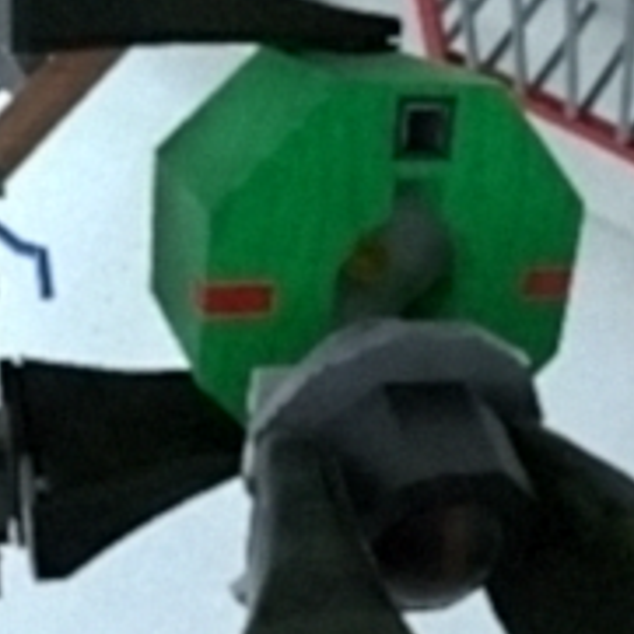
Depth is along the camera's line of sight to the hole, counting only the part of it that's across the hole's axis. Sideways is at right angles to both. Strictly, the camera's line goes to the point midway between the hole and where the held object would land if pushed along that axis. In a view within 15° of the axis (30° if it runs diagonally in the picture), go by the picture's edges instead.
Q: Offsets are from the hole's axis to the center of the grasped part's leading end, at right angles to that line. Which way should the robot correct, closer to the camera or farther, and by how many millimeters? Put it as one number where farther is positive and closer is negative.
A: +4 mm

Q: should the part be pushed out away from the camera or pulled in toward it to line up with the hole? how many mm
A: pushed out away from the camera, 4 mm

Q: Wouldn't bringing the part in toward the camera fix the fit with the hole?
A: No

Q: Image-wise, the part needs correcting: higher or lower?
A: Higher

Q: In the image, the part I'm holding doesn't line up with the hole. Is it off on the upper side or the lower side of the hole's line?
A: lower

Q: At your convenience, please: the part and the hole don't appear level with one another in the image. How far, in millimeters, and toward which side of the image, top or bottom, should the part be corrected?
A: Toward the top, 13 mm

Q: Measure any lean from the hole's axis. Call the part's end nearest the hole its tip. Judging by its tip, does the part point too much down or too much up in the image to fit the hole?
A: up

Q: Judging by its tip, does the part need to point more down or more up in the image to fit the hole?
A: down
